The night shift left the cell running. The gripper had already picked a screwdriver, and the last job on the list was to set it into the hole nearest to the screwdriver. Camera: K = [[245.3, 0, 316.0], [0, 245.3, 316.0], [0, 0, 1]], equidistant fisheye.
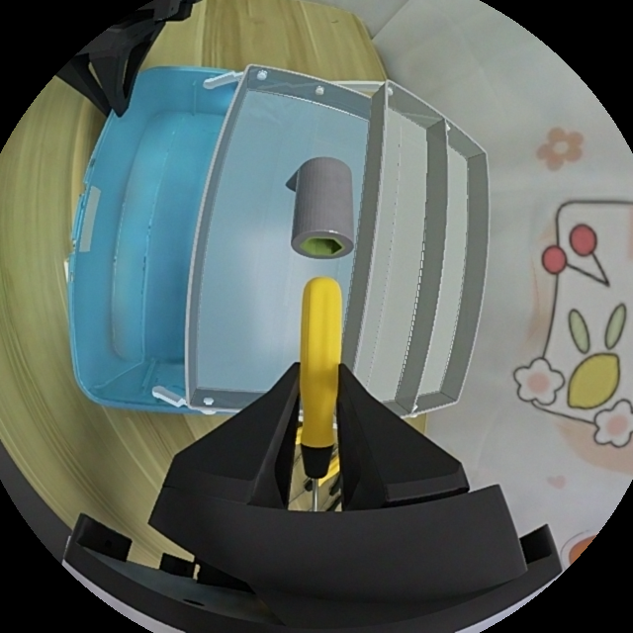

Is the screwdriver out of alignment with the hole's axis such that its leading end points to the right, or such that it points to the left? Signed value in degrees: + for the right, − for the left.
0

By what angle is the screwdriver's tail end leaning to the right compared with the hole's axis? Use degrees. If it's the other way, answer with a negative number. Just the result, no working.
0

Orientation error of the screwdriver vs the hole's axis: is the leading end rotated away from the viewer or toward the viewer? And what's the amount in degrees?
2 degrees toward

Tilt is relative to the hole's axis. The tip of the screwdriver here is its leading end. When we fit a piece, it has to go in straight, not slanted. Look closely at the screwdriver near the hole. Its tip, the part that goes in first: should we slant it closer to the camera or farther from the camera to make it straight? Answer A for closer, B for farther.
B
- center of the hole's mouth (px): (322, 246)
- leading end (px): (322, 278)
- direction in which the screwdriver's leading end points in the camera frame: [0.03, -0.99, 0.15]
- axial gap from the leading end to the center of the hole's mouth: 0.0177 m
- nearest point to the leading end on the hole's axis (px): (321, 279)
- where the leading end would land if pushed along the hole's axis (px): (323, 245)
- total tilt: 2 degrees
